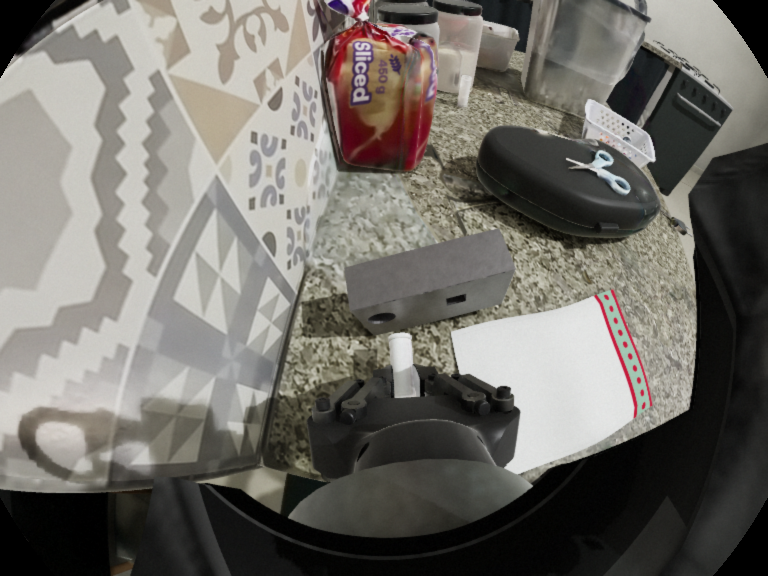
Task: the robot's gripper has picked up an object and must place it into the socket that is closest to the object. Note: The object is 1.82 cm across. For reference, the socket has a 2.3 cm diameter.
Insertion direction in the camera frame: [-0.17, -0.89, 0.43]
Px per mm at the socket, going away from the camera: 0.4

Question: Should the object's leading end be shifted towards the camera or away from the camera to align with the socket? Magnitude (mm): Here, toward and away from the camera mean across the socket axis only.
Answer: Can't tell exactly from this view: somewhere between 6.0 mm towards and 5.0 mm away. I'd look again from closer, or from another side.
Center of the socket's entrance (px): (381, 318)

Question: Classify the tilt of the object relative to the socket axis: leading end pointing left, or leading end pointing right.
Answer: Right

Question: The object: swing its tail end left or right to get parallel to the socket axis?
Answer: Right
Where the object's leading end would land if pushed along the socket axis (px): (395, 317)
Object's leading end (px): (399, 336)
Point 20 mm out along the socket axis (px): (385, 342)
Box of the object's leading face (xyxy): [388, 332, 411, 339]
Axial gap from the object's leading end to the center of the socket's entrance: 16.4 mm
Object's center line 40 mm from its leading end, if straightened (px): (409, 385)

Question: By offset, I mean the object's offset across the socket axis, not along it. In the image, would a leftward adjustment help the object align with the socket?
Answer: Yes
